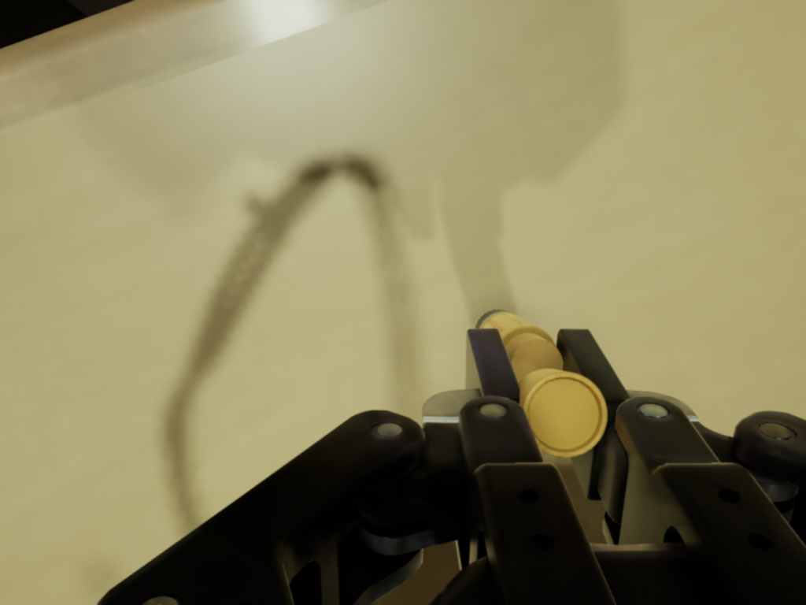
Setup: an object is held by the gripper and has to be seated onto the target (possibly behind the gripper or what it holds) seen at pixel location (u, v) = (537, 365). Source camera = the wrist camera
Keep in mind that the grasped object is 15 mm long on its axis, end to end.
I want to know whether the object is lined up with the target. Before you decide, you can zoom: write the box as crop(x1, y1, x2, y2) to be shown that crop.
crop(420, 260, 620, 460)
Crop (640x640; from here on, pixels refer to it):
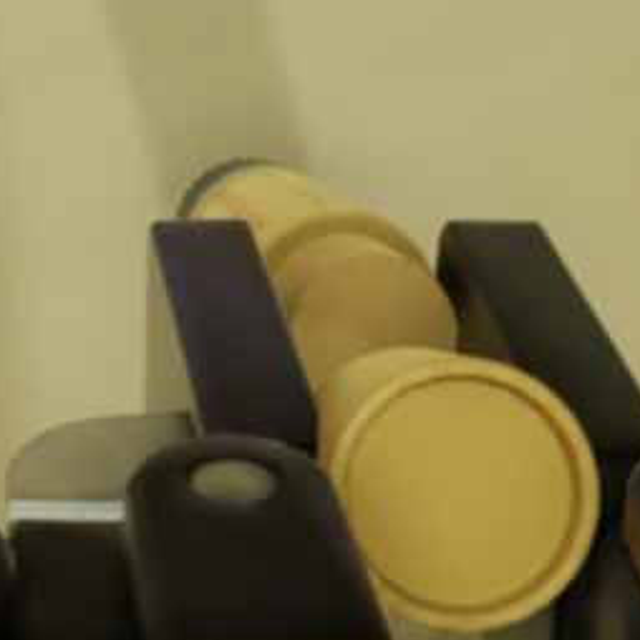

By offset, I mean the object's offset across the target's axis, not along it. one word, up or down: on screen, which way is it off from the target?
down

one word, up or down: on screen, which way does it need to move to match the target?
up

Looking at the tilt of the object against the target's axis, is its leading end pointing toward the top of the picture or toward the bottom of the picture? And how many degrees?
7 degrees down

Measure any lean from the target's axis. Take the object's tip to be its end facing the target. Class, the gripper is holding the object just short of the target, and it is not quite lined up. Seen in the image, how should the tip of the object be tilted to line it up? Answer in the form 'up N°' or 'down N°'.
up 7°

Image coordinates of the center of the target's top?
(374, 336)

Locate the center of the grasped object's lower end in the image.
(408, 470)

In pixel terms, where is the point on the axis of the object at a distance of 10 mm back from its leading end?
(443, 486)

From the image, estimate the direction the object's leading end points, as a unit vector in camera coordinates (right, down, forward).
[-0.01, 0.05, 1.00]

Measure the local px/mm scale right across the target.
14.4

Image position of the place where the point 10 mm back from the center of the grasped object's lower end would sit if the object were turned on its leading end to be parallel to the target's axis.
(443, 507)

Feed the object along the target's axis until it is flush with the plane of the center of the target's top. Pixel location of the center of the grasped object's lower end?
(359, 418)
